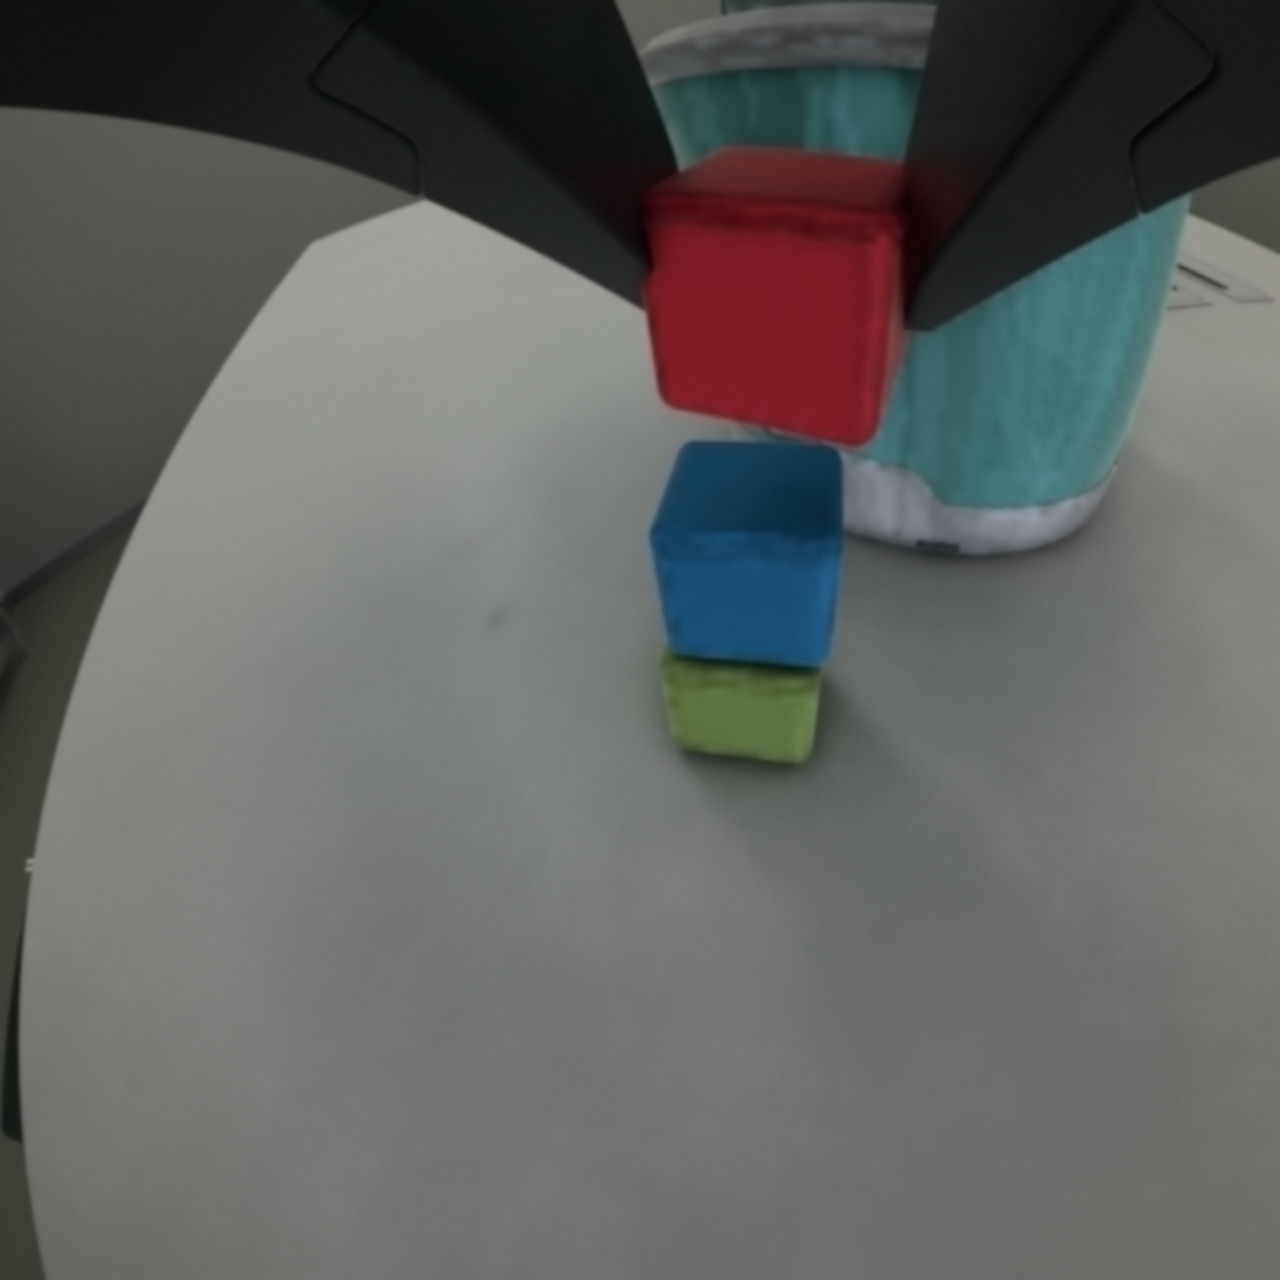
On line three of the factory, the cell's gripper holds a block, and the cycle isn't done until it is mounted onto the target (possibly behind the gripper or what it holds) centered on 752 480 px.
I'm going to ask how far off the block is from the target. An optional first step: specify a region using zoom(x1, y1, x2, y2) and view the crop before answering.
zoom(380, 0, 1100, 720)
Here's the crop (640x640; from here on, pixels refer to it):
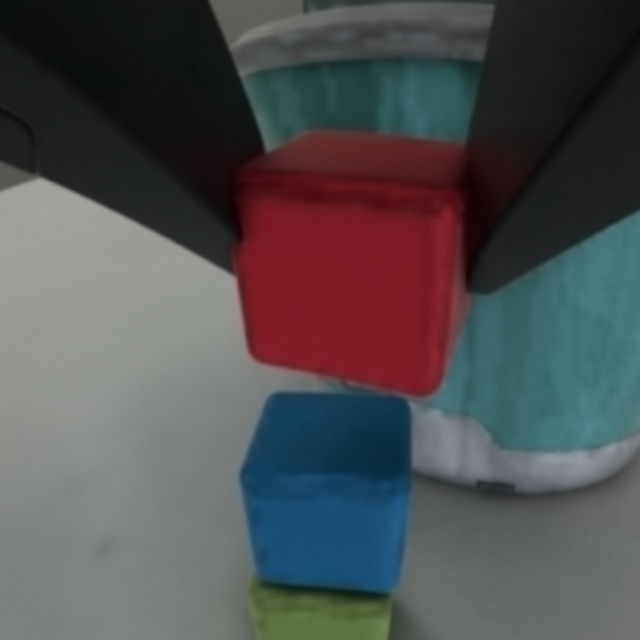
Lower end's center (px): (366,334)
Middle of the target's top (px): (330,427)
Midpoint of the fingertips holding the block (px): (349,263)
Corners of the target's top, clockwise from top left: (268,387), (409,392), (409,480), (236,470)
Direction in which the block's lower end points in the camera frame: [0.14, 0.56, 0.81]
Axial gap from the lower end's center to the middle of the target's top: 0.0180 m
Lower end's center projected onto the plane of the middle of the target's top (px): (367,439)
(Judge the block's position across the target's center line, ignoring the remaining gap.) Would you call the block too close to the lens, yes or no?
Yes
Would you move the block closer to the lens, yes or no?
No
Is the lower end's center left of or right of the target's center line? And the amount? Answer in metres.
Right, 0.0057 m
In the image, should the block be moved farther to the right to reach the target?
No
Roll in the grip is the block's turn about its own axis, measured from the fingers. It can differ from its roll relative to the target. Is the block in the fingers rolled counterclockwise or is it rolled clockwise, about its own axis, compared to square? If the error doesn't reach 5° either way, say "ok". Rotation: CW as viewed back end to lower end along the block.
Clockwise
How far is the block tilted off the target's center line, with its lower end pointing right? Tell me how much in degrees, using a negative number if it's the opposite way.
-1.3
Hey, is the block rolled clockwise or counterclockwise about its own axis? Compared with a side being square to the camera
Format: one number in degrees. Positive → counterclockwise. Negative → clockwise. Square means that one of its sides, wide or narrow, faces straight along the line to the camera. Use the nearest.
-16.4
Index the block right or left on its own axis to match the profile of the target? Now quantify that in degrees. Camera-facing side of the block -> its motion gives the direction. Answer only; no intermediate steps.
Right, 14.2°
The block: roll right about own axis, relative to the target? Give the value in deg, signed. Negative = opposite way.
-14.2
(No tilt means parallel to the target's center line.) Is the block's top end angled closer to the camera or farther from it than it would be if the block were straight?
It's angled closer to the camera.
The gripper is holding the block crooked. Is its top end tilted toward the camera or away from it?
toward
